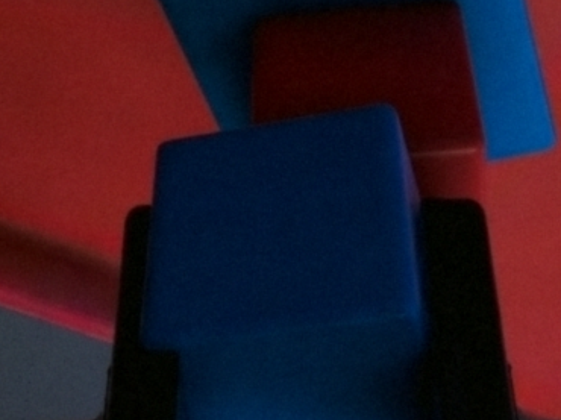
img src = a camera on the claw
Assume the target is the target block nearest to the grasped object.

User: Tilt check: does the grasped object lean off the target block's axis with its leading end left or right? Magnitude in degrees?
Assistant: 0°
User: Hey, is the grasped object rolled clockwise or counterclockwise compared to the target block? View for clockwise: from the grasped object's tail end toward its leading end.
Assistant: counterclockwise
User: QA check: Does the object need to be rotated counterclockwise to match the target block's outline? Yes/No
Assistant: No
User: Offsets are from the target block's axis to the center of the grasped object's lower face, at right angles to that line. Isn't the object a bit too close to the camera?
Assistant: Yes
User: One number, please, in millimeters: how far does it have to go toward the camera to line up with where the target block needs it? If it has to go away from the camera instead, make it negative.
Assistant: -9.1 mm
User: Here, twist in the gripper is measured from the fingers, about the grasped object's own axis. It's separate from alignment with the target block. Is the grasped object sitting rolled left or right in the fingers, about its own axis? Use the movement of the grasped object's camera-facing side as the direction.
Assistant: left
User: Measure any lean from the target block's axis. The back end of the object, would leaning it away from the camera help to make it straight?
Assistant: No
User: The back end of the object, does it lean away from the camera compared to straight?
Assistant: Yes
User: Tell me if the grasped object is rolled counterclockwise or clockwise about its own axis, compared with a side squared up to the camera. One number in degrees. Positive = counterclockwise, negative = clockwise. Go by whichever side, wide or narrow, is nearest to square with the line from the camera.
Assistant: 13
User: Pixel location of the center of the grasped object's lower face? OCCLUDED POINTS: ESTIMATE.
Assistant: (299, 194)
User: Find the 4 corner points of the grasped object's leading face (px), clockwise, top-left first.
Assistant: (153, 137), (393, 95), (434, 246), (220, 277)
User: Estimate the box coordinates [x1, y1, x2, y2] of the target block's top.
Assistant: [249, 143, 488, 303]
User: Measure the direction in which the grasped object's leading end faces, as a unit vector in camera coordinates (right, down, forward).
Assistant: [0.04, -0.69, 0.72]
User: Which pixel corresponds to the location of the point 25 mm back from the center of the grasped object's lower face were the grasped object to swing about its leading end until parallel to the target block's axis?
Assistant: (303, 362)
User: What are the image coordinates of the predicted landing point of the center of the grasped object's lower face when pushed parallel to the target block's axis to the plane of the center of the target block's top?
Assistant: (299, 184)
